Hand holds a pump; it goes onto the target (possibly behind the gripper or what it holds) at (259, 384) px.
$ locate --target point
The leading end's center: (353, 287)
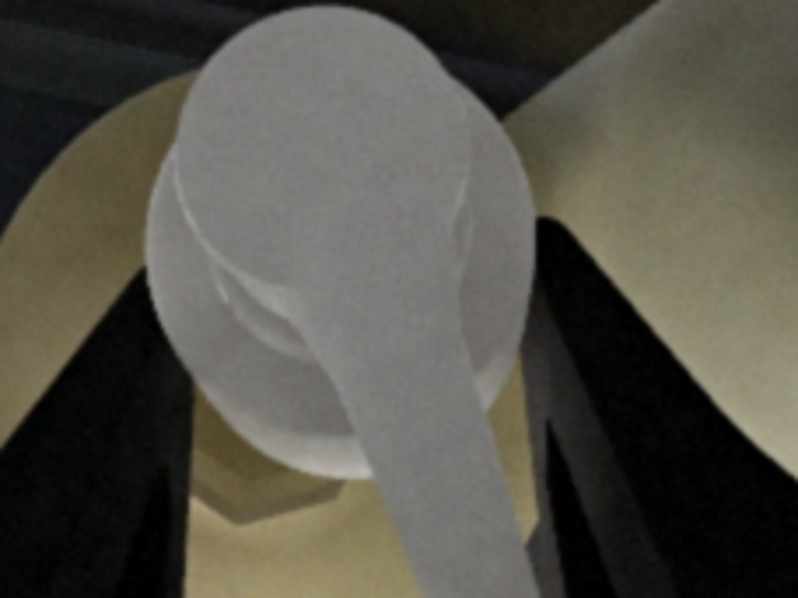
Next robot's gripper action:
Tilt the pump's tail end 5° to the right and 13° toward the bottom of the picture, pivoting on its leading end. Shift the pump 8.3 mm to the left and 8.8 mm toward the bottom of the picture. Then guide it straight on.
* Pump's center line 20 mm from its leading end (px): (339, 226)
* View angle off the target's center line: 5°
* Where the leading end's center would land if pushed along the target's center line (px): (348, 285)
